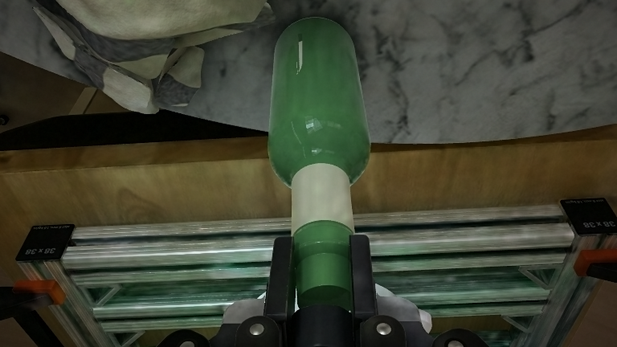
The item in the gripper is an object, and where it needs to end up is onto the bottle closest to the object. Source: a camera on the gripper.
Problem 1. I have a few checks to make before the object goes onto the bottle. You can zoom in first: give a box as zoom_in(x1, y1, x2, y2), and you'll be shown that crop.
zoom_in(260, 207, 400, 347)
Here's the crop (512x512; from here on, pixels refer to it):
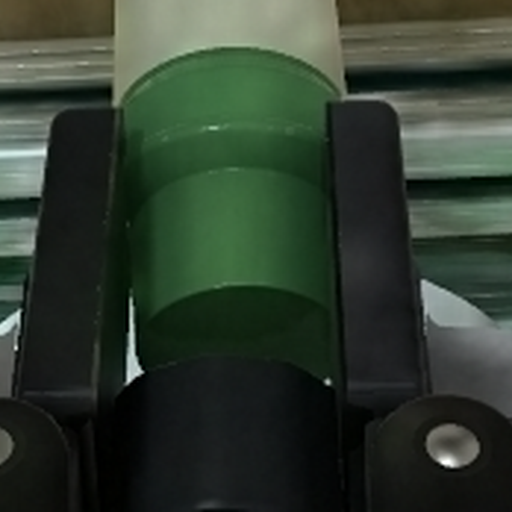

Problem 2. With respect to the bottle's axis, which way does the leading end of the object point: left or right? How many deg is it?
Right, 1.3°

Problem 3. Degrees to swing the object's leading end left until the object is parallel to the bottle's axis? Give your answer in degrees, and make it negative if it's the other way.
1.3
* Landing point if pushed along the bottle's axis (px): (225, 350)
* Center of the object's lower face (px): (228, 425)

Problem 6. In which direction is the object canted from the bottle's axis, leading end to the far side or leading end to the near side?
Far side

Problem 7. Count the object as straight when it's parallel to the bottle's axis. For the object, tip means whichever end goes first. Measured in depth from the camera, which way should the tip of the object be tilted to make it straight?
Toward the camera

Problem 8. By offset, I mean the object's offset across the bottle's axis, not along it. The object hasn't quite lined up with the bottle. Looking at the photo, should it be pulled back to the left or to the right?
It should be pulled back to the right.

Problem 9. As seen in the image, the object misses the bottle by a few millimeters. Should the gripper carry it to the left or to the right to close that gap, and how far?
To the right, 1.6 mm
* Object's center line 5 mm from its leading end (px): (229, 474)
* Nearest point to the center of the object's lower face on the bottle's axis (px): (245, 424)
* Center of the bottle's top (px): (241, 349)
